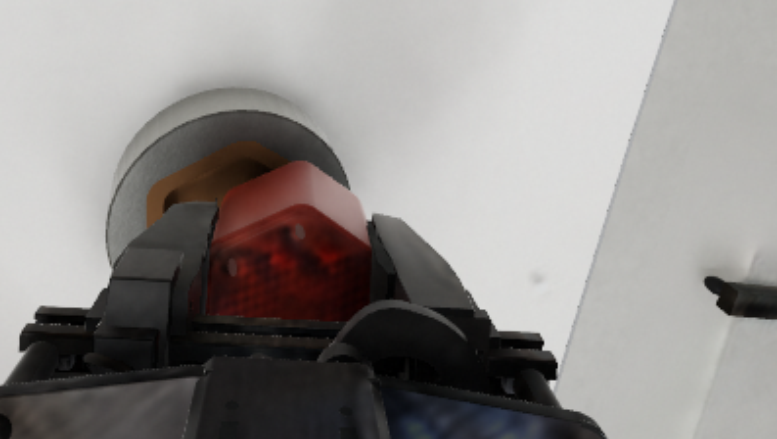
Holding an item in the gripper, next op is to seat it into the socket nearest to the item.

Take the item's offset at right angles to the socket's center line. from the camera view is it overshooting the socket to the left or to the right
to the right

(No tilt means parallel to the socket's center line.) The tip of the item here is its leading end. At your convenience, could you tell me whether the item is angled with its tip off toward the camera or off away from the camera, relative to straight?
Away

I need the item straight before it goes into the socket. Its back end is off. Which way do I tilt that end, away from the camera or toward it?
Away from the camera.

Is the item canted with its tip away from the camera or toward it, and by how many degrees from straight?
Tip away from the camera, 15.7°

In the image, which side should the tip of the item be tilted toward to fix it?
Left

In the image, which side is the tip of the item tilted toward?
Right
